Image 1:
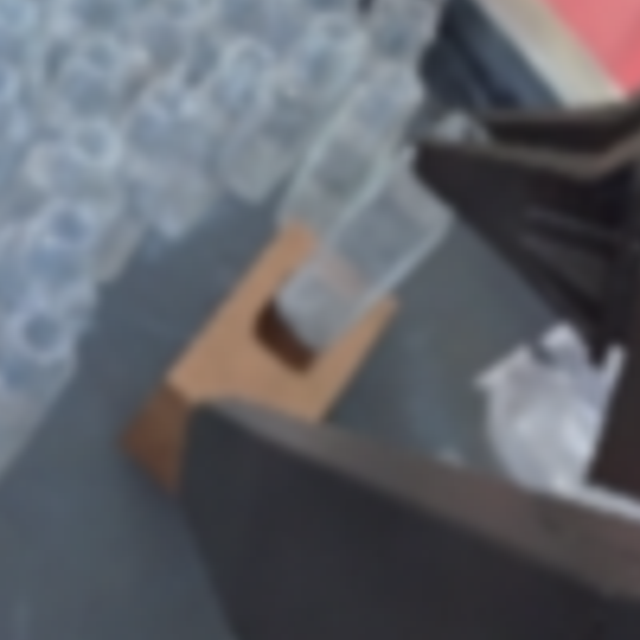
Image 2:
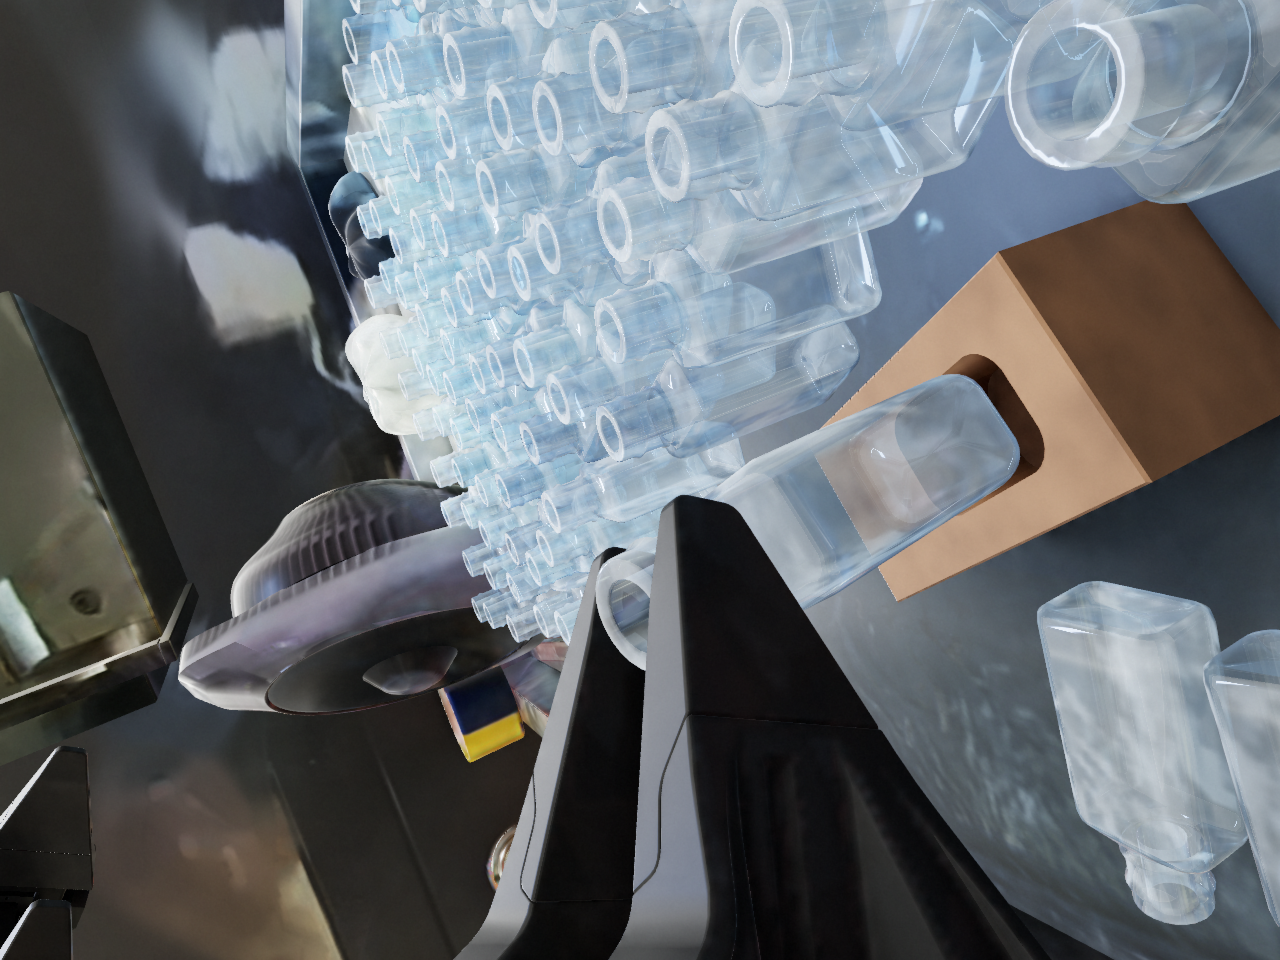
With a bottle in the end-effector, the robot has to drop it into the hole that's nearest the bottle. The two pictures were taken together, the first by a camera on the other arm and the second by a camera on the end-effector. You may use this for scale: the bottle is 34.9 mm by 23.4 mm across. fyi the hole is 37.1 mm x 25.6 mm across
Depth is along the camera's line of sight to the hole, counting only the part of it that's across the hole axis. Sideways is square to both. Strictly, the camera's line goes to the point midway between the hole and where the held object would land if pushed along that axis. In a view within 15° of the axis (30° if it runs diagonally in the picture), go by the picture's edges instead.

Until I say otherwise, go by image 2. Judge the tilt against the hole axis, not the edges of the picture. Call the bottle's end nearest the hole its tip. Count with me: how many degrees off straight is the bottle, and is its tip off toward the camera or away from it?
16 degrees, away from the camera.

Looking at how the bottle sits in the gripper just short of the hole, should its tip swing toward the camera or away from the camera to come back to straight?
Its tip should swing 16° toward the camera.
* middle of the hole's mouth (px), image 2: (962, 439)
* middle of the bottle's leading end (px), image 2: (934, 451)
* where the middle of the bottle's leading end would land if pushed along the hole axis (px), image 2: (960, 440)
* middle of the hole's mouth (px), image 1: (302, 319)
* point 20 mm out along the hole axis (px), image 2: (886, 473)
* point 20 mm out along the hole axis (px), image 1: (329, 288)

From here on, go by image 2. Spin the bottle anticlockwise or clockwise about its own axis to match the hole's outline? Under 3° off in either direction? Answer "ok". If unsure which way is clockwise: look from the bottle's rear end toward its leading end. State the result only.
ok

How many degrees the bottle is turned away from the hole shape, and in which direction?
2° clockwise
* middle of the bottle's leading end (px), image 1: (311, 309)
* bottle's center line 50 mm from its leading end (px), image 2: (774, 540)
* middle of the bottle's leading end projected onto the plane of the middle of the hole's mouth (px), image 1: (302, 320)

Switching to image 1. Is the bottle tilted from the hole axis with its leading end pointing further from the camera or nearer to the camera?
nearer

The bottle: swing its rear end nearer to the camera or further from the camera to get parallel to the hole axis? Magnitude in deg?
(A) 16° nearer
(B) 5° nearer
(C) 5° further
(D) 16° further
A
